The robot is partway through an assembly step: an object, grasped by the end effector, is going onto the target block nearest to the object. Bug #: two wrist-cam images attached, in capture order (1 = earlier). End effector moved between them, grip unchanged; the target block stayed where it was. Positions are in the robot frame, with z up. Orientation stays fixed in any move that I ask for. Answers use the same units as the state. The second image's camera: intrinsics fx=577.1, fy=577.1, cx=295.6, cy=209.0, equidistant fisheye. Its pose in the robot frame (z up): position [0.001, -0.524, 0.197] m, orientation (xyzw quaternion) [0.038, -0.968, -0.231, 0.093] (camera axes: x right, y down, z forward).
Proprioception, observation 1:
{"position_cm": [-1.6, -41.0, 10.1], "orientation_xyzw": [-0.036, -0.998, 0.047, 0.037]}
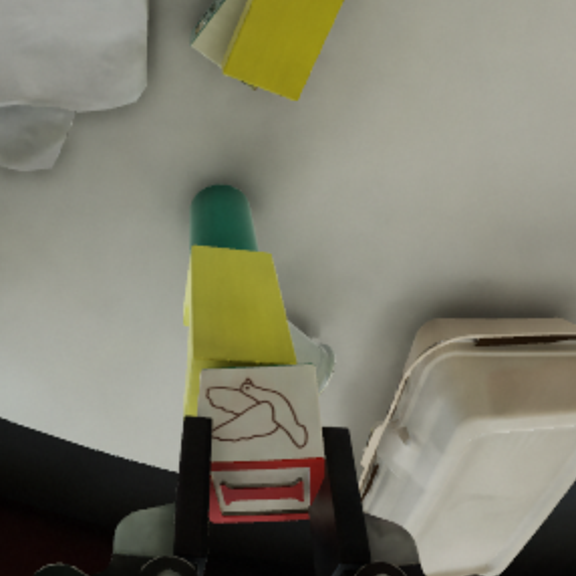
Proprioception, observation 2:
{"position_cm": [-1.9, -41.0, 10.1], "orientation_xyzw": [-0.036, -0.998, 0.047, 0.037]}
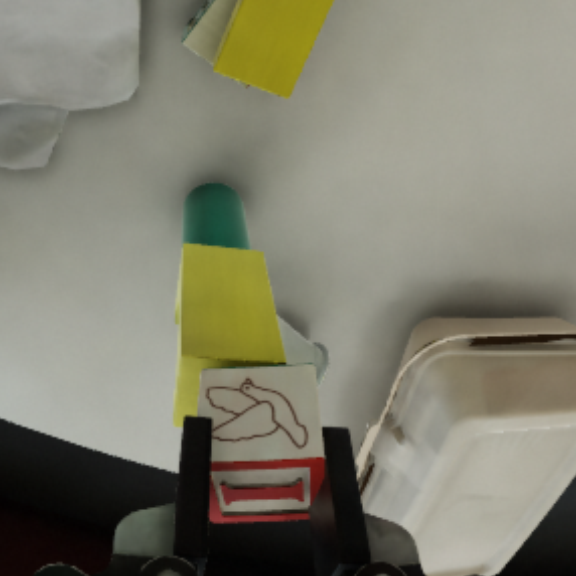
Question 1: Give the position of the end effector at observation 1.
[-1.6, -41.0, 10.1]
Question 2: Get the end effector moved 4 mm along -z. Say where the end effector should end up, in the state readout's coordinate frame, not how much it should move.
[-1.9, -41.0, 9.7]
